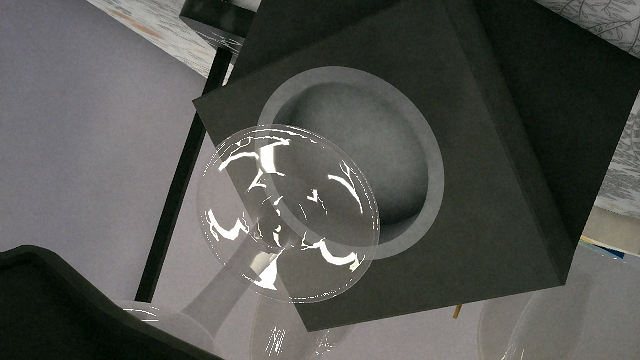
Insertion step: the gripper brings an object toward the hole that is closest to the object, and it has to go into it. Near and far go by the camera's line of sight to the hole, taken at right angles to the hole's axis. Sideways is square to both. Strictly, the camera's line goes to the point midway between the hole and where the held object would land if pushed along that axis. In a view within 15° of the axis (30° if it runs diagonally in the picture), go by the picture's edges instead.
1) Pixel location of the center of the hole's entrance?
[343, 168]
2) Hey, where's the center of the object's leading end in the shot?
[285, 215]
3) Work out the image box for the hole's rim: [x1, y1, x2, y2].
[267, 82, 428, 246]
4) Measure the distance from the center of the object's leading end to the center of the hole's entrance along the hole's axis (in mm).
39.8
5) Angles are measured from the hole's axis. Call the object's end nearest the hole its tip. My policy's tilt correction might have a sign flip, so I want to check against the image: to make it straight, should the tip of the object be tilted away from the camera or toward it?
The tip should be tilted toward the camera.
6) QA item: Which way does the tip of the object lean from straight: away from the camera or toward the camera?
The tip leans 8° away from the camera.
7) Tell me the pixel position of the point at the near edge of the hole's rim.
[403, 115]
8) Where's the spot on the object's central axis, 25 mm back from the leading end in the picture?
[259, 248]
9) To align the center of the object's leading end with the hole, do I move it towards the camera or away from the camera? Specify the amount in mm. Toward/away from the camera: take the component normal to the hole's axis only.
5.2 mm towards
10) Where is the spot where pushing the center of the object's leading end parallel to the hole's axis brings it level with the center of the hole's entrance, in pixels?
[333, 173]
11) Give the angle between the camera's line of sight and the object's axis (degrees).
32
